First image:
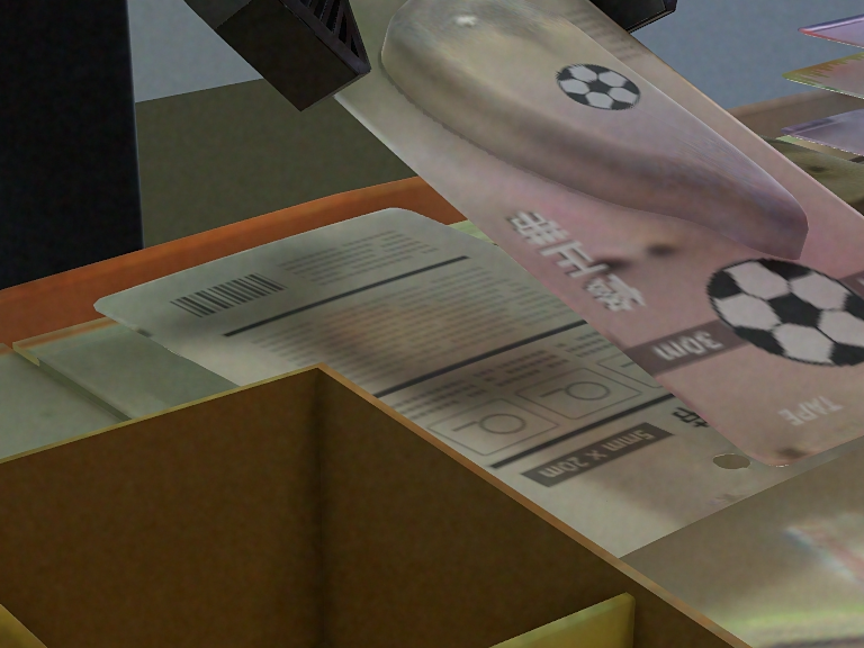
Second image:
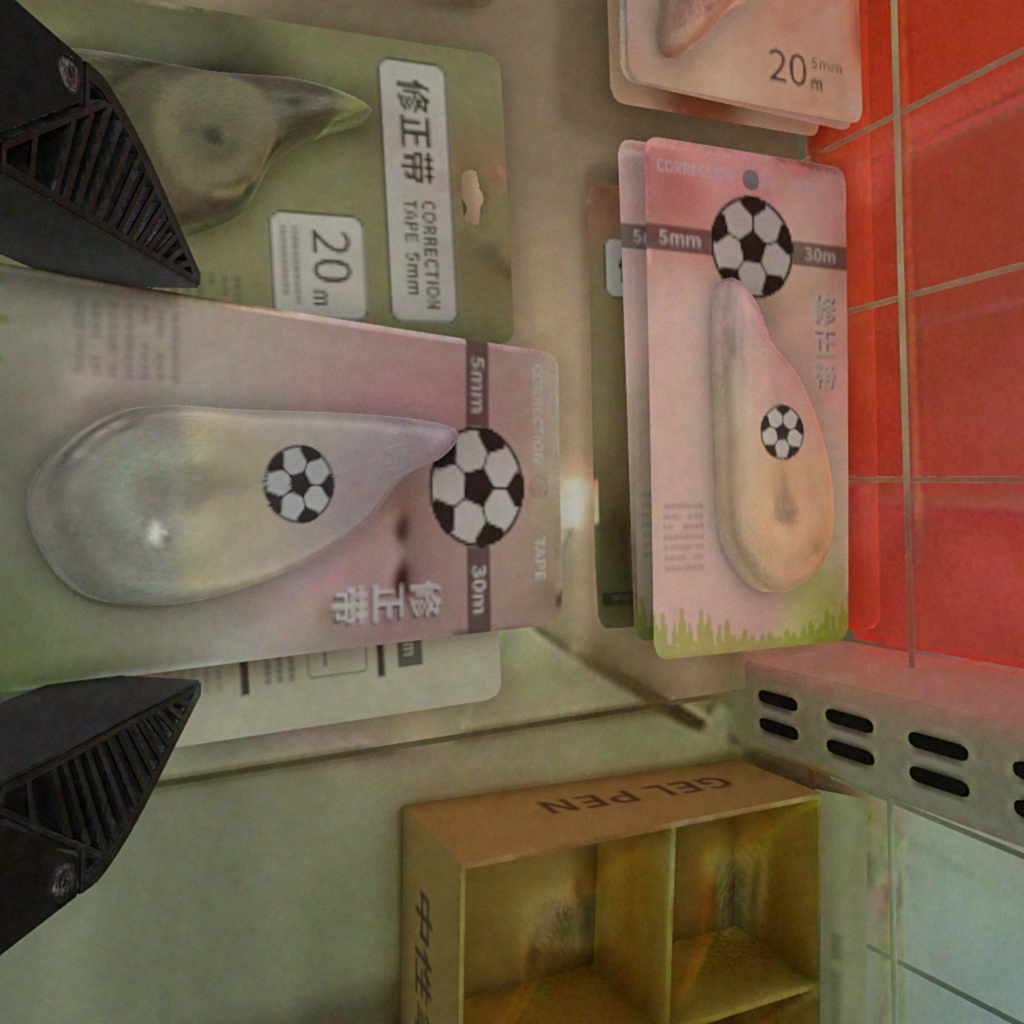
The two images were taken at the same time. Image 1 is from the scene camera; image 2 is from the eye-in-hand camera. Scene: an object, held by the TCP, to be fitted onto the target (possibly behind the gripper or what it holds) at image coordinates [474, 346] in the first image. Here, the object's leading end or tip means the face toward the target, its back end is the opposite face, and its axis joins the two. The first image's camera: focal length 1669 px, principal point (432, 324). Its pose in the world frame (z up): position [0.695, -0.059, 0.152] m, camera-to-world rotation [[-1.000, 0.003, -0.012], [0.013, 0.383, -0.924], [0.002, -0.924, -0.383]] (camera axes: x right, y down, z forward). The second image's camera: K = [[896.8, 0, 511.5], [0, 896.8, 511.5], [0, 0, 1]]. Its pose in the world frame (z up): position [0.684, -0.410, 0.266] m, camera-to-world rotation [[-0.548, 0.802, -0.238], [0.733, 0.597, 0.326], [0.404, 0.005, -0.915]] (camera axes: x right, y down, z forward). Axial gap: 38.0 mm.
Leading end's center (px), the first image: (617, 173)
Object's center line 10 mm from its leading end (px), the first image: (629, 131)
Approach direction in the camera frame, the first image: [0.00, 0.92, 0.38]
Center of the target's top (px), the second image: (218, 569)
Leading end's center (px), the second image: (312, 484)
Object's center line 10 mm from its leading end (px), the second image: (334, 484)
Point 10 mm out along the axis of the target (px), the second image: (222, 571)
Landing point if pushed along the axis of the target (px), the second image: (285, 487)
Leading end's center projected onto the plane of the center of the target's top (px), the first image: (608, 347)
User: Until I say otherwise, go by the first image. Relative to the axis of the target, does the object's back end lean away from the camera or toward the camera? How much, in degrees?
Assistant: Toward, 15 deg
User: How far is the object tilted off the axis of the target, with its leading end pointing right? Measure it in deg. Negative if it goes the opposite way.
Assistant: -11
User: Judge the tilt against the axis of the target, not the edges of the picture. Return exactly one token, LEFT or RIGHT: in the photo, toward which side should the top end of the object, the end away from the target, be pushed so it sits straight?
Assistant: LEFT
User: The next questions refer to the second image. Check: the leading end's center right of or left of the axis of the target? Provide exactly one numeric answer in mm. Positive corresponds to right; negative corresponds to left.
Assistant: +18
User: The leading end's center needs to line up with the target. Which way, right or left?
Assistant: Left
